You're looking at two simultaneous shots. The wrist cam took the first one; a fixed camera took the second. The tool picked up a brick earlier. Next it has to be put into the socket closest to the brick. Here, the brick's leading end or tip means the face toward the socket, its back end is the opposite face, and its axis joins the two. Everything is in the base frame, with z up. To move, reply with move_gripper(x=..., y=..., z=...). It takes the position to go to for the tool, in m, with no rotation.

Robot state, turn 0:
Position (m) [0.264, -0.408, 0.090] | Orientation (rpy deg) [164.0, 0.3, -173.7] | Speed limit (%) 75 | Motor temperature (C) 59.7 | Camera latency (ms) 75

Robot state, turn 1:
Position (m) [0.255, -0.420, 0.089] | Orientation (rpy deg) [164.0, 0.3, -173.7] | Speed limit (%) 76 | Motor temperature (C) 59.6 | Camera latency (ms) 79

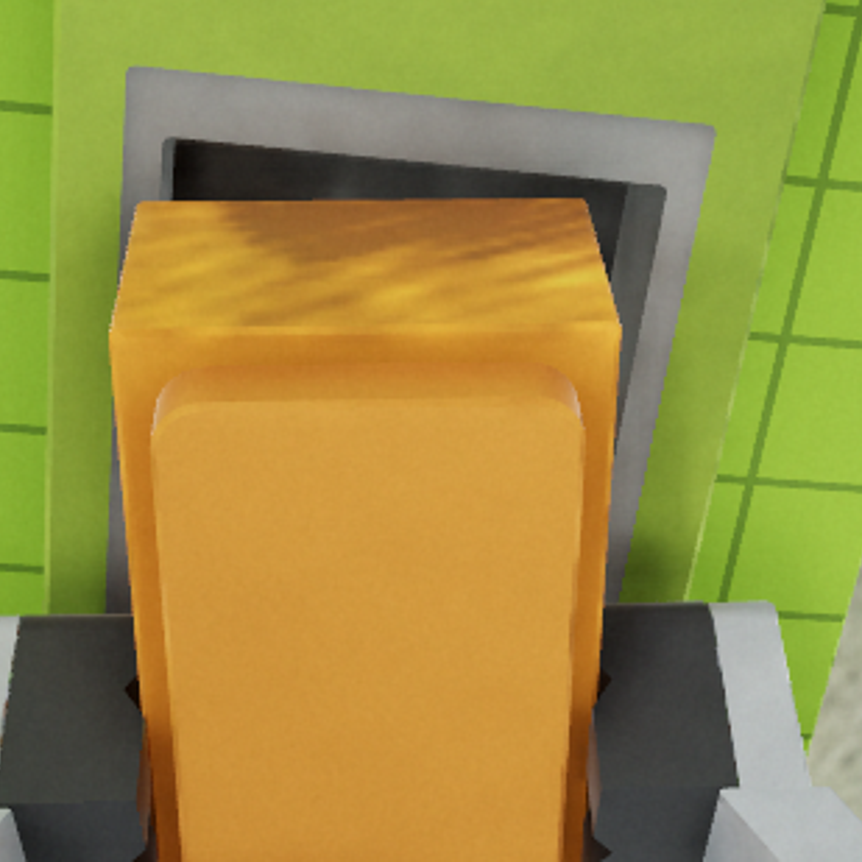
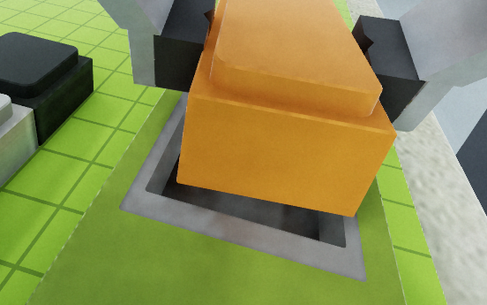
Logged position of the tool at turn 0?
[0.264, -0.408, 0.090]

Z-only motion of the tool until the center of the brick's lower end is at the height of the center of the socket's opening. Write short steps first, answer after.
Now at [0.255, -0.420, 0.089]
Move by [0.000, 0.000, -0.002]
x: 0.255 + 0.000 = 0.255
y: -0.420 + 0.000 = -0.420
z: 0.089 - 0.002 = 0.087
Answer: move_gripper(x=0.255, y=-0.420, z=0.087)

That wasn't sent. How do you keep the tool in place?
move_gripper(x=0.255, y=-0.420, z=0.089)
